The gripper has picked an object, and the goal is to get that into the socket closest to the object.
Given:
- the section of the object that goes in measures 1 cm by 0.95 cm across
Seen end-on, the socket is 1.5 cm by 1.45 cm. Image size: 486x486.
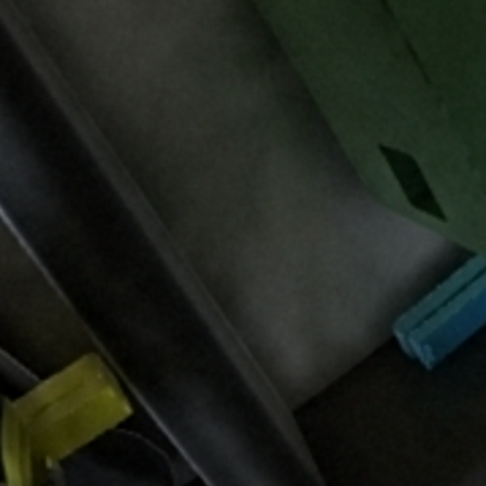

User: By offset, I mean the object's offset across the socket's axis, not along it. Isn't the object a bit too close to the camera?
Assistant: No
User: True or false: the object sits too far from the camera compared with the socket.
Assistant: True
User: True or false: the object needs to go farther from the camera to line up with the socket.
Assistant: False
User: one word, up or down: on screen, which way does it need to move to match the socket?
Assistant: down
